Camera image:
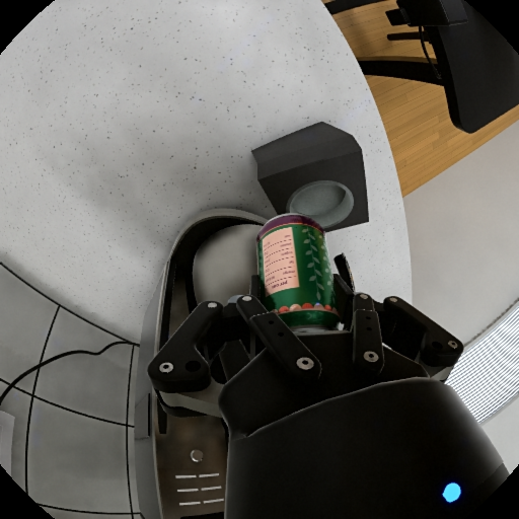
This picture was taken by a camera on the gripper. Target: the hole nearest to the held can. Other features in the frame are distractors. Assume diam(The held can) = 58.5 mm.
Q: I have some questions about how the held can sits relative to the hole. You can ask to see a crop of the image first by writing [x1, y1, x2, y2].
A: [190, 140, 440, 390]
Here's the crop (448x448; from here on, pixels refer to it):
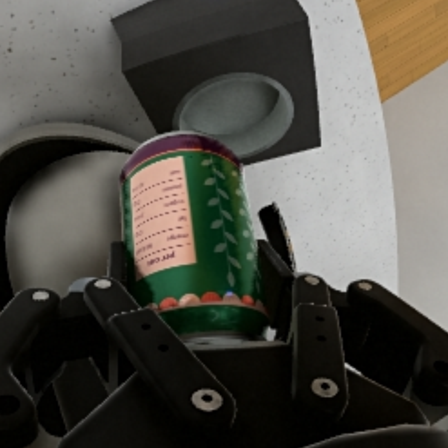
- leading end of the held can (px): (180, 170)
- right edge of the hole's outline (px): (287, 112)
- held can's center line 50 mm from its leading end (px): (190, 261)
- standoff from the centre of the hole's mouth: 37 mm
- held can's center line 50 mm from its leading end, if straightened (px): (190, 266)
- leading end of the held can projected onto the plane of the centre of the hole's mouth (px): (173, 116)
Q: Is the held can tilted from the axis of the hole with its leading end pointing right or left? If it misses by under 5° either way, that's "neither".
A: neither
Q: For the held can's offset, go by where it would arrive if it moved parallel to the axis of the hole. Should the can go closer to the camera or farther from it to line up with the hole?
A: Farther
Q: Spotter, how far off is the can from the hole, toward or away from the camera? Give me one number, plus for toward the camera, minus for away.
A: +11 mm
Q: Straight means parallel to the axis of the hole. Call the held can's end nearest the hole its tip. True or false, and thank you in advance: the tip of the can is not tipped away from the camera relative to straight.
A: False
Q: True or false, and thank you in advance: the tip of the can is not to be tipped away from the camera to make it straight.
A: True
